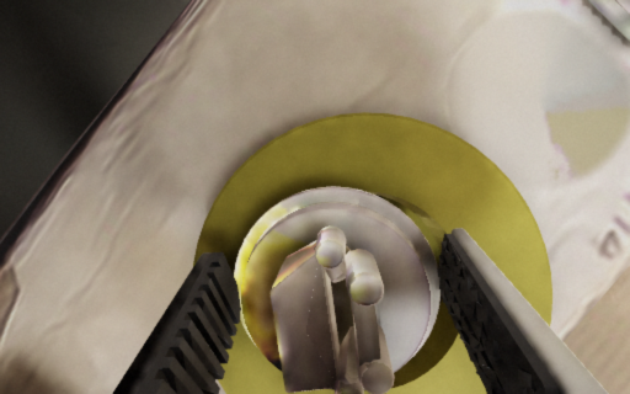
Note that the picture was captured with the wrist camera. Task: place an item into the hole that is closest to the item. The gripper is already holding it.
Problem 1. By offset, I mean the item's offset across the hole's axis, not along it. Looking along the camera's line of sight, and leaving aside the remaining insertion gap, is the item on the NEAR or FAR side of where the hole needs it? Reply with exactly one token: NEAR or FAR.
NEAR
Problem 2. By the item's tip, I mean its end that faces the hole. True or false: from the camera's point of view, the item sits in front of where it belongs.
True
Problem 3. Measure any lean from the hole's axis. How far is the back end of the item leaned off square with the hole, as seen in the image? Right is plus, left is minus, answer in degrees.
-2°
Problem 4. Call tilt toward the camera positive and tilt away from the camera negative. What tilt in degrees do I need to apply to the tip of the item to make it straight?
-6°
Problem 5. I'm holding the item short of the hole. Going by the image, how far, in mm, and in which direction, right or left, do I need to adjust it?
10.1 mm, right
